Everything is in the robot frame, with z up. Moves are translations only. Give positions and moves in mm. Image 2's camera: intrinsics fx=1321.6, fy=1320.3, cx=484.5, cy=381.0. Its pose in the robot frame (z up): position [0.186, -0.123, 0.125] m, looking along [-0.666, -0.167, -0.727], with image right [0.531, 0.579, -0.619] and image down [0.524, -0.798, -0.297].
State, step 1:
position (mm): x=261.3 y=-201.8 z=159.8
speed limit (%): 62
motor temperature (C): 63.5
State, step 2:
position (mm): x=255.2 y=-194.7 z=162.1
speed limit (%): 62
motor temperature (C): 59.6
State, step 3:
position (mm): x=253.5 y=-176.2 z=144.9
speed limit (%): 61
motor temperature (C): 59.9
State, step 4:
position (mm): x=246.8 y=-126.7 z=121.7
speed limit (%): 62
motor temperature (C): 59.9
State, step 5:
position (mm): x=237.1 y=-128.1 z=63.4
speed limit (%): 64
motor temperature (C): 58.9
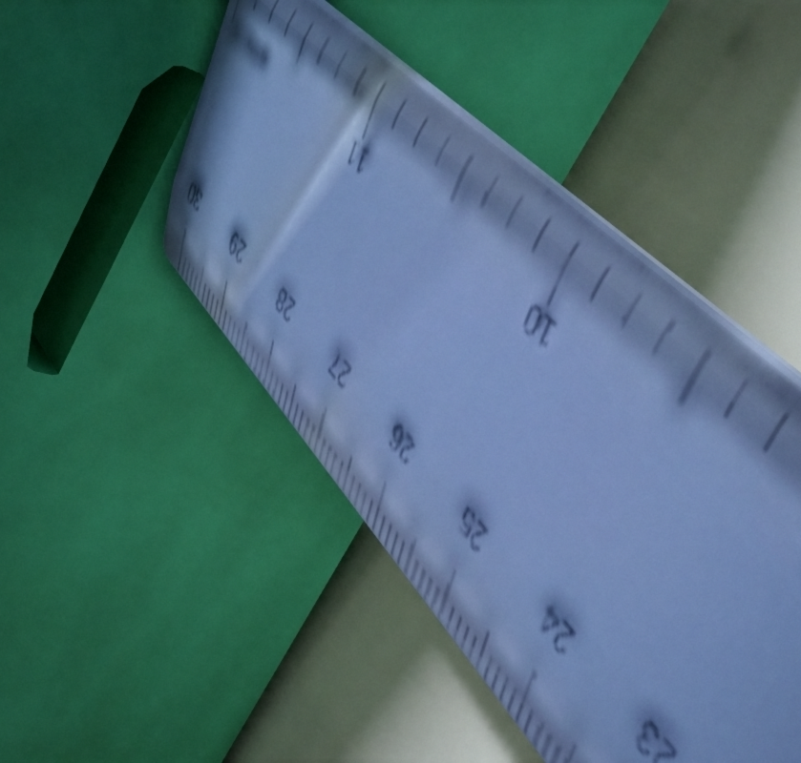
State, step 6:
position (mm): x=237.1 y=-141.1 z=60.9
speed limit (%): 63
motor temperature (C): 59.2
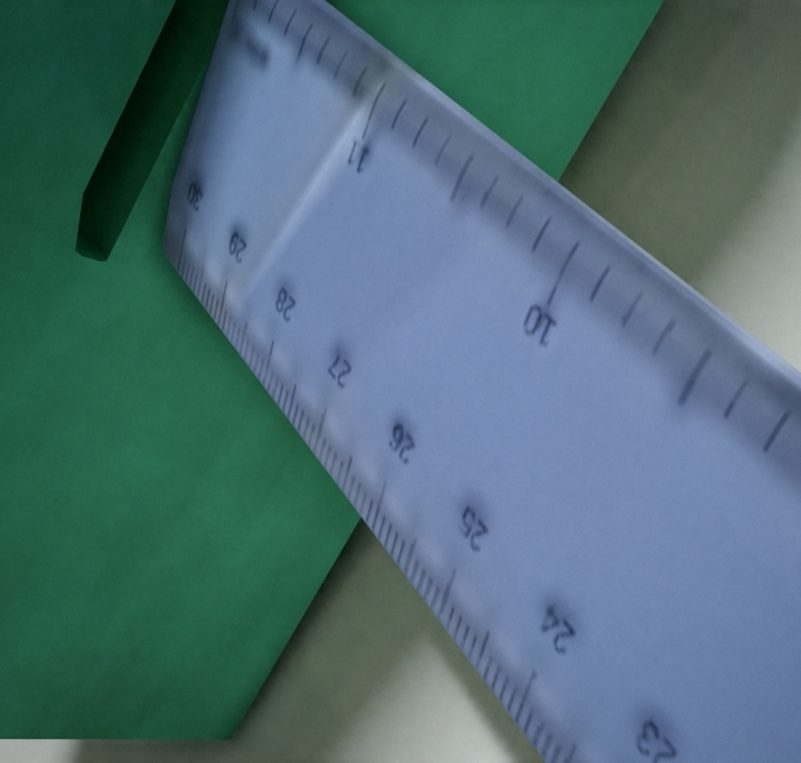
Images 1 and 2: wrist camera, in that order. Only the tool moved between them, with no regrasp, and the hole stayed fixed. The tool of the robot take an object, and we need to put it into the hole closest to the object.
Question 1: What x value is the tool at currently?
237.1 mm
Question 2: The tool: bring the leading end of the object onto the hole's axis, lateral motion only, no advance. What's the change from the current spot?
x=0.0 y=-1.8 z=3.0
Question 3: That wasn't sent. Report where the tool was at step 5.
x=237.1 y=-128.1 z=63.4
